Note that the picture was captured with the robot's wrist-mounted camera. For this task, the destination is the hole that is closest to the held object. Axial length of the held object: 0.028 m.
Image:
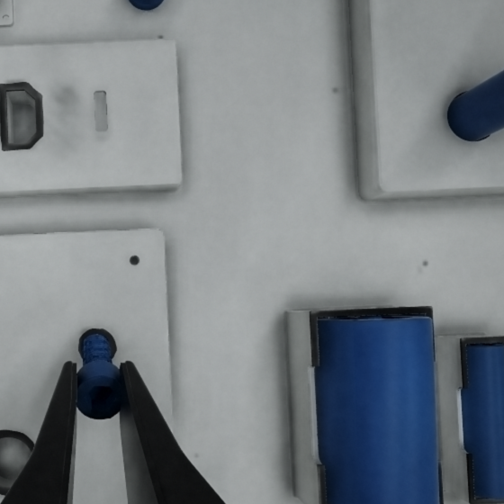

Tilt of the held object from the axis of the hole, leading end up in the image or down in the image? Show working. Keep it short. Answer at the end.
Leading end at (95, 345)
20 mm back along its center line: (97, 379)
If it were straight, that would be at (94, 351)
The difference has a component of 28.6 px down in the image
At about 3.86 px/mm, that's 28.6 / 3.86 = 7.4 mm
Its tail end leans asin(7.4 / 20) = 22° that way, so its leading end points up in the image
So: up

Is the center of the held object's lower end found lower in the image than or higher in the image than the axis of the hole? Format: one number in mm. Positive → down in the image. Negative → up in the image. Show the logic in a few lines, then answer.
Leading end at (95, 345), hole at (97, 346)
Gap along the axis ≈ 18.2 mm
Pushed straight in, it lands at (96, 341)
Its miss has a component of 5.2 px up in the image
Scale that way ≈ 2.95 px/mm
Offset = 5.2 / 2.95 = 1.8 mm
So: -1.8

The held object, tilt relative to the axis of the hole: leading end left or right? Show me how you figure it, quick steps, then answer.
Leading end at (95, 345)
20 mm back along its center line: (97, 379)
If it were straight, that would be at (94, 351)
The difference has a component of 3.0 px right
At about 3.85 px/mm, that's 3.0 / 3.85 = 0.8 mm
Its tail end leans asin(0.8 / 20) = 2° that way, so its leading end points left
So: left
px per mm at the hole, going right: 2.9
